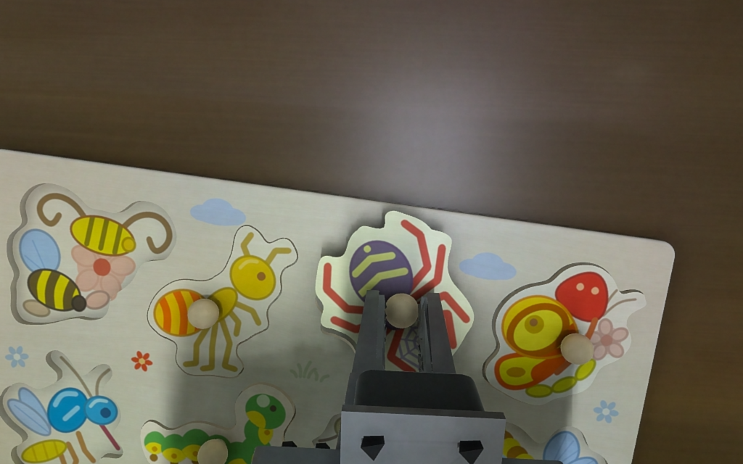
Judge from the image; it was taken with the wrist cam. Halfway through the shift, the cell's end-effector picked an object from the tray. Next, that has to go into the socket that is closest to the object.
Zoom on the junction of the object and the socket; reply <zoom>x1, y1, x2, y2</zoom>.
<zoom>220, 110, 540, 430</zoom>
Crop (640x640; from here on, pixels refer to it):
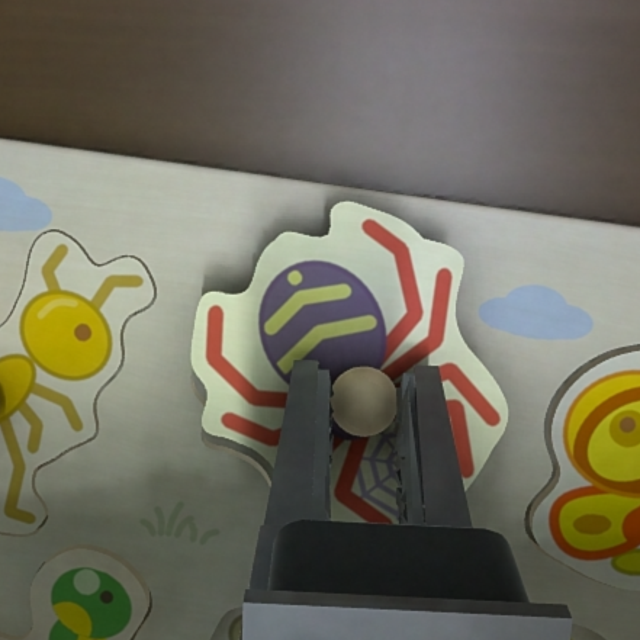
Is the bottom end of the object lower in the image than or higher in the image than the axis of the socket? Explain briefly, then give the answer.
Leading end at [352, 372], socket at [337, 397]
Gap along the axis ≈ 19.9 mm
Pushed straight in, it lands at [351, 349]
Its miss has a component of 47.6 px toward the top of the picture
Scale that way ≈ 4.54 px/mm
Offset = 47.6 / 4.54 = 10.5 mm
Answer: Higher
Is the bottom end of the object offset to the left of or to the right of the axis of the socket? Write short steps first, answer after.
Leading end at [352, 372], socket at [337, 397]
Gap along the axis ≈ 19.9 mm
Pushed straight in, it lands at [351, 349]
Its miss has a component of 14.2 px to the right
Scale that way ≈ 4.65 px/mm
Offset = 14.2 / 4.65 = 3.1 mm
Answer: Right
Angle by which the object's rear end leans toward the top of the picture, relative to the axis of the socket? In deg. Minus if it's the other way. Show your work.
Leading end at [352, 372]
10 mm back along its center line: [354, 379]
If it were straight, that would be at [353, 385]
The difference has a component of 6.5 px toward the top of the picture
At about 5.32 px/mm, that's 6.5 / 5.32 = 1.2 mm
Its rear end leans asin(1.2 / 10) = 7° that way, so its leading end points toward the bottom of the picture
Answer: 7
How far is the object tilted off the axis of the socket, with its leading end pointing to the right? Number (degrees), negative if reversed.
-1
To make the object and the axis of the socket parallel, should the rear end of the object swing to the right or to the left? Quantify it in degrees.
Left, 1 degree
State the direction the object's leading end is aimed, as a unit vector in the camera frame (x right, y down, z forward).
[0.01, 0.01, 1.00]
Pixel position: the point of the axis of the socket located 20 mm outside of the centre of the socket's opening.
[336, 425]
